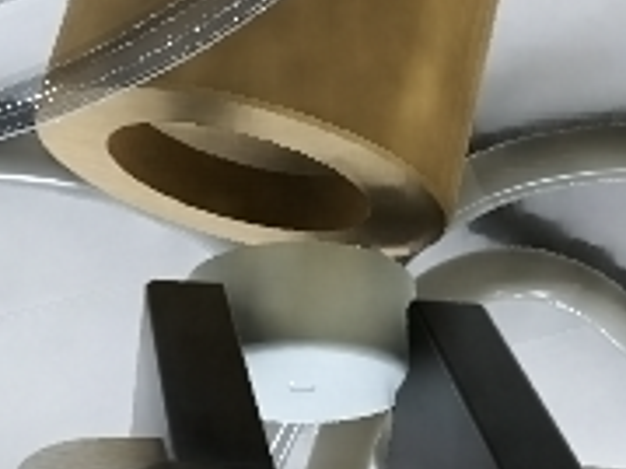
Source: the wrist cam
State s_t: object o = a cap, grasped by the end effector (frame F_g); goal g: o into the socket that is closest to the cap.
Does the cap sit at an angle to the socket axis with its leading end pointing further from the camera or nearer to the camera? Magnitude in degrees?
further, 8 degrees
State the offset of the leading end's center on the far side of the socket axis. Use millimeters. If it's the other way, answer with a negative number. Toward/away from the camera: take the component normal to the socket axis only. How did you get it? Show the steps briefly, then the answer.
Leading end at (299, 286), socket at (236, 179)
Gap along the axis ≈ 7.5 mm
Pushed straight in, it lands at (316, 213)
Its miss has a component of 12.2 px further from the camera
Scale that way ≈ 3.23 px/mm
Offset = 12.2 / 3.23 = 3.8 mm
Answer: 3.8
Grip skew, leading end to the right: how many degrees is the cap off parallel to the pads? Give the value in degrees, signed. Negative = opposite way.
1
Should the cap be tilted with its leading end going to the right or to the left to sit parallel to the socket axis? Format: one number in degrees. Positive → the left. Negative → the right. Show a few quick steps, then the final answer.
Leading end at (299, 286)
10 mm back along its center line: (301, 387)
If it were straight, that would be at (274, 387)
The difference has a component of 26.1 px to the right
At about 10.84 px/mm, that's 26.1 / 10.84 = 2.4 mm
Its back end leans asin(2.4 / 10) = 14° that way, so its leading end points to the left
Answer: -14
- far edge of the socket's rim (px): (229, 218)
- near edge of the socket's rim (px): (245, 133)
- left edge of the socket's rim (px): (106, 144)
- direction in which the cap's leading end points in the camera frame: [0.03, -0.85, 0.52]
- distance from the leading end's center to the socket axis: 9.1 mm
